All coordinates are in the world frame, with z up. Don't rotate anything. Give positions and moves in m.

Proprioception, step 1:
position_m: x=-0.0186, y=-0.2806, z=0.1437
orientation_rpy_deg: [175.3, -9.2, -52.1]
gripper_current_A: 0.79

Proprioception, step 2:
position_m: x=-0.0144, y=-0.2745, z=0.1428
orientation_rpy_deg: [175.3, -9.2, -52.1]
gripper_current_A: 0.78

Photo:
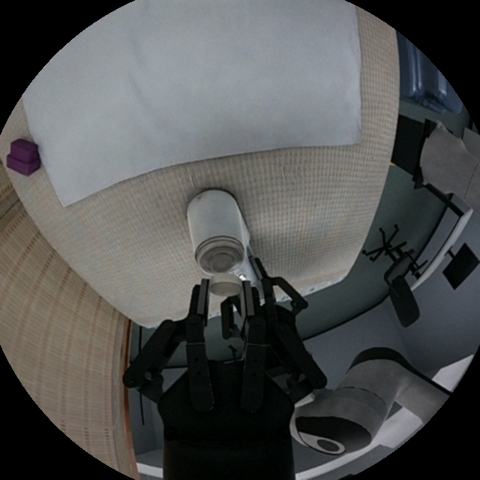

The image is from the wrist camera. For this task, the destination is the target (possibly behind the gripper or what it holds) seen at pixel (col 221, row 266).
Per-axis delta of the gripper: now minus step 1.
x=0.0042, y=0.0061, z=-0.0009
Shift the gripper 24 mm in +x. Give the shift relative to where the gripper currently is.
x=0.0240, y=0.0000, z=0.0000
